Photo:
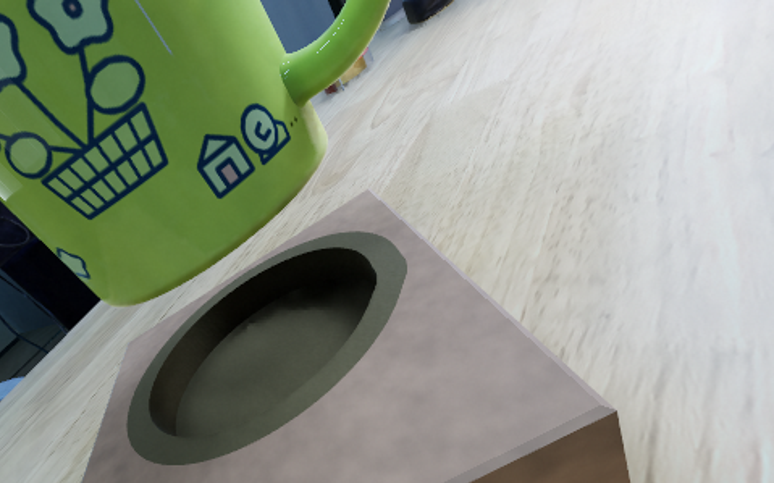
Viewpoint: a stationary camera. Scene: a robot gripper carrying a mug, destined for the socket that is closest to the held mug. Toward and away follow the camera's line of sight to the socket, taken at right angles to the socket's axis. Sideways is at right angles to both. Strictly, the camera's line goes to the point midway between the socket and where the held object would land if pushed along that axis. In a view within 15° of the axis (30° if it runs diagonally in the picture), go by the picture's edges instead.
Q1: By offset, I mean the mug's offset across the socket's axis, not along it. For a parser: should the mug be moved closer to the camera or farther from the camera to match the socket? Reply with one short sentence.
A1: It should be moved closer to the camera.

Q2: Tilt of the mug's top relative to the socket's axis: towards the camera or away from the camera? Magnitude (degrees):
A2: towards, 0.3°

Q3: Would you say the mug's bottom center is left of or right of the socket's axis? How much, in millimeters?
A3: right, 10.9 mm

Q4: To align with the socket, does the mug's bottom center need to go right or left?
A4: left
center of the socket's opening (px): (255, 330)
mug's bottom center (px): (214, 220)
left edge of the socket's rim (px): (148, 409)
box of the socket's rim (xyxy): [149, 247, 377, 437]
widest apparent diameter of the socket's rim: 270 px
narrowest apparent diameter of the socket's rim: 118 px
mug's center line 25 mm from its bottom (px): (159, 143)
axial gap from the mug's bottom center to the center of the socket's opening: 33.9 mm
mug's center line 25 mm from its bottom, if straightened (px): (159, 143)
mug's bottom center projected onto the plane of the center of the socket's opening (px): (273, 302)
